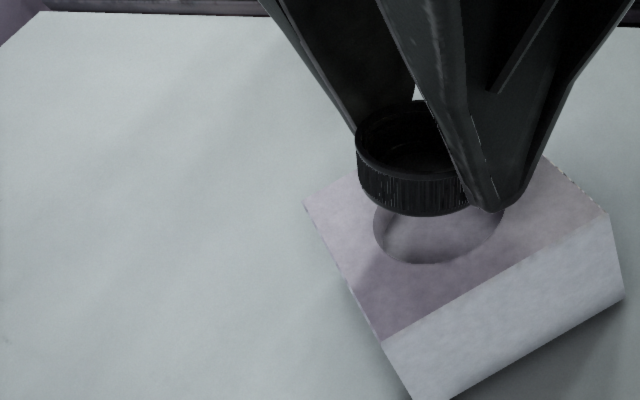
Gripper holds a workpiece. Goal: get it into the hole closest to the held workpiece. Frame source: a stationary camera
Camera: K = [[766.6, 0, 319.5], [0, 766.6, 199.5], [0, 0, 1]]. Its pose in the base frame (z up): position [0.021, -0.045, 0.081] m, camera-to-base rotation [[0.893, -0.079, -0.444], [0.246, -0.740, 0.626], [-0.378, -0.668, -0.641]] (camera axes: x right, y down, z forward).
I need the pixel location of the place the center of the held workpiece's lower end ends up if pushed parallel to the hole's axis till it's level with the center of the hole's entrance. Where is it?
(436,210)
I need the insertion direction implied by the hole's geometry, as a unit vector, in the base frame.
[0.00, 0.00, -1.00]
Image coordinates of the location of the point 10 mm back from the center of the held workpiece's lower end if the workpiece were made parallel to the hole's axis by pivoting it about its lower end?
(410,149)
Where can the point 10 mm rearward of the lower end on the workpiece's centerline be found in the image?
(423,143)
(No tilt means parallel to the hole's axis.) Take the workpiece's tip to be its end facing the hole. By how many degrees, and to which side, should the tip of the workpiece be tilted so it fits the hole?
18° to the right
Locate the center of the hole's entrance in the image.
(437,210)
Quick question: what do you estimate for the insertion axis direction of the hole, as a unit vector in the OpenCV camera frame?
[0.38, 0.67, 0.64]
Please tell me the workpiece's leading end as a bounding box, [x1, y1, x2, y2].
[360, 145, 489, 220]
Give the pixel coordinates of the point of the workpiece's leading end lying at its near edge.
(441,219)
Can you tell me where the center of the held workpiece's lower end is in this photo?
(423,180)
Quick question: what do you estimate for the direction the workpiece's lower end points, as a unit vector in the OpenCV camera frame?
[0.08, 0.79, 0.60]
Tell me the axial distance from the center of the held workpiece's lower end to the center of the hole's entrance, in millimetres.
10.4
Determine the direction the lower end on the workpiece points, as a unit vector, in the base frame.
[-0.26, -0.19, -0.95]
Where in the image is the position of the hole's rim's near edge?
(457,257)
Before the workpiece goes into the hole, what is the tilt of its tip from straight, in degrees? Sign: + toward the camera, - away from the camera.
+4°
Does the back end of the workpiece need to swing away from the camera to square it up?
No
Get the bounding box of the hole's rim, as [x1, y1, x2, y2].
[372, 161, 505, 264]
